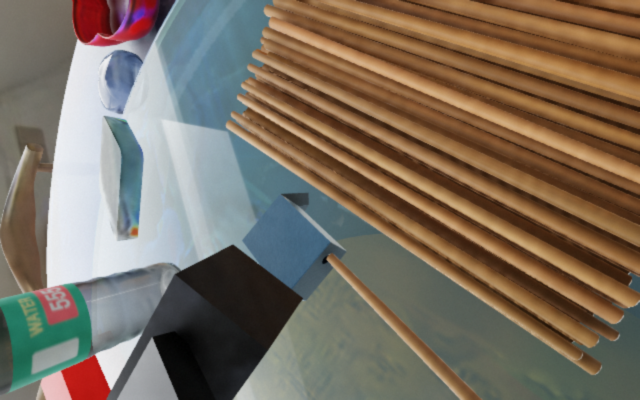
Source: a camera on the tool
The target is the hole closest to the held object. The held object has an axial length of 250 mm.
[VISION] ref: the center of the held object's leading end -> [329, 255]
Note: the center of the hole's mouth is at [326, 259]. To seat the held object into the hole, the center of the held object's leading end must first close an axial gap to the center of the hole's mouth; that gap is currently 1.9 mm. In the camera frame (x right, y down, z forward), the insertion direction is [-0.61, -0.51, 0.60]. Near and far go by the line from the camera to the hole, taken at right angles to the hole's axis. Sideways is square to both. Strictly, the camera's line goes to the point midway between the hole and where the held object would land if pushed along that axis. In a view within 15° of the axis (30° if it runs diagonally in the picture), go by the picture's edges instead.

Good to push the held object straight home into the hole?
No. Tilt the held object's back end 6° nearer to the camera, pivoting on its leading end. Shift the held object 2.6 mm to the left and 4.3 mm further from the camera. Then slide it straight in.

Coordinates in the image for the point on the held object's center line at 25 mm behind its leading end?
[359, 286]

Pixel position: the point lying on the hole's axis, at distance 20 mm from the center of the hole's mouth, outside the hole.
[348, 282]

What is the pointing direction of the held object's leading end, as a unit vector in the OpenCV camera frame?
[-0.64, -0.57, 0.51]

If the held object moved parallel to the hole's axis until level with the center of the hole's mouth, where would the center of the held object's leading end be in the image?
[327, 253]
